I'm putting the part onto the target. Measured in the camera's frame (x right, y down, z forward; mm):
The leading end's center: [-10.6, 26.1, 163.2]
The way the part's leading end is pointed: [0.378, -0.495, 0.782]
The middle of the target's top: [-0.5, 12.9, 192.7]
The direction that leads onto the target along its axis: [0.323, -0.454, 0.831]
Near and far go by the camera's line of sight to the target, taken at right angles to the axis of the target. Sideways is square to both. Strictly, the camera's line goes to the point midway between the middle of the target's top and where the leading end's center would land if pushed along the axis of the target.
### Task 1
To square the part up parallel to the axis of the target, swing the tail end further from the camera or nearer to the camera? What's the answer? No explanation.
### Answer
Nearer

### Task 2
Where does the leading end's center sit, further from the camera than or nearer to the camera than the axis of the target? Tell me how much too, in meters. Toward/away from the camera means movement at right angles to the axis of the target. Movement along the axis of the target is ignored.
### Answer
Nearer, 0.0027 m

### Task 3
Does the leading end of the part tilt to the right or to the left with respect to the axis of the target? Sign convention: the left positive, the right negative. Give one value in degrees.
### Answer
-2
